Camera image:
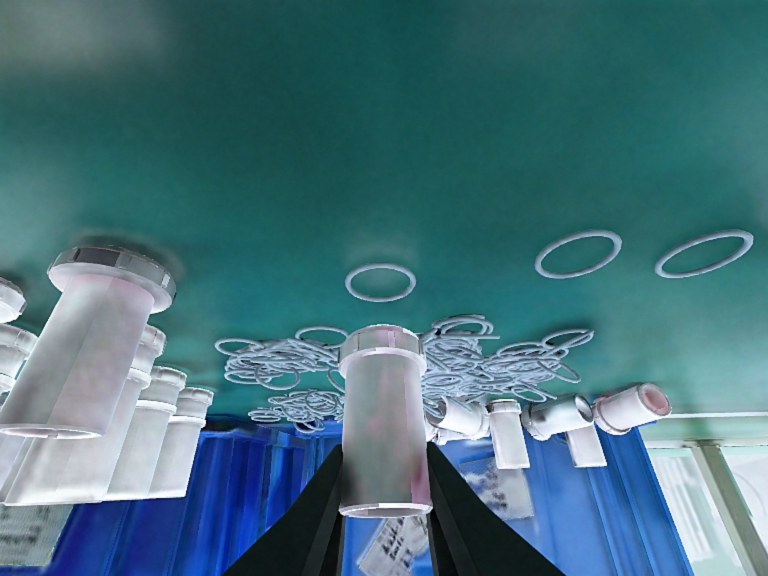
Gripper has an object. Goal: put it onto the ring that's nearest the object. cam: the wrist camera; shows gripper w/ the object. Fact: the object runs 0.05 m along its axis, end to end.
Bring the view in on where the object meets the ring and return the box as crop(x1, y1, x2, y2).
crop(200, 180, 570, 550)
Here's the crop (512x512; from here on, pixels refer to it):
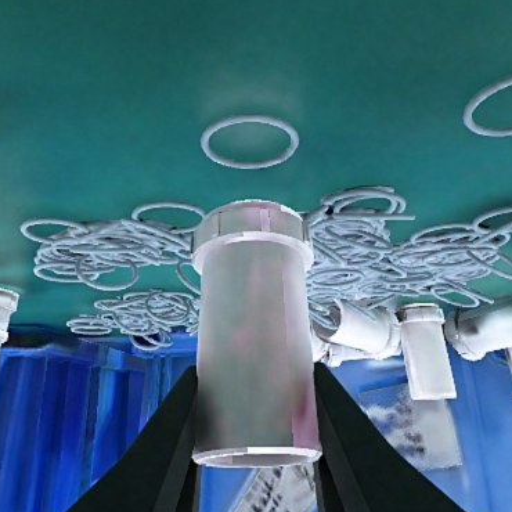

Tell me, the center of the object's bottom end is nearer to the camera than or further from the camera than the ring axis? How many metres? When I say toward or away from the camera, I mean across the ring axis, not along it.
further, 0.0154 m

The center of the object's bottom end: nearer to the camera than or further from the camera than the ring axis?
further

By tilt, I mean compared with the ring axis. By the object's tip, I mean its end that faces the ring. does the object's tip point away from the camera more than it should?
yes

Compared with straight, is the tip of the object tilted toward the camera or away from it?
The tip is tilted 9° away from the camera.

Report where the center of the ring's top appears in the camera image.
(249, 146)

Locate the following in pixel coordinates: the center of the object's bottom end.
(252, 226)

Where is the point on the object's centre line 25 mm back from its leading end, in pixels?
(254, 324)

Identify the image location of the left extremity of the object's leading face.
(200, 228)

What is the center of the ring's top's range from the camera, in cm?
11.4 cm

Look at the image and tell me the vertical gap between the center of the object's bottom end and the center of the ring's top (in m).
0.0151 m

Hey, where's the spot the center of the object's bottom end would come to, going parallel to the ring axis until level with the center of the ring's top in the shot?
(250, 175)

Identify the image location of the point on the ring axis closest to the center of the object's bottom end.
(251, 202)

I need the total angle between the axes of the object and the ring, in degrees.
9°

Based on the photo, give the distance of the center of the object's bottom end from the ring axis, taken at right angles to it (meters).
0.0154 m
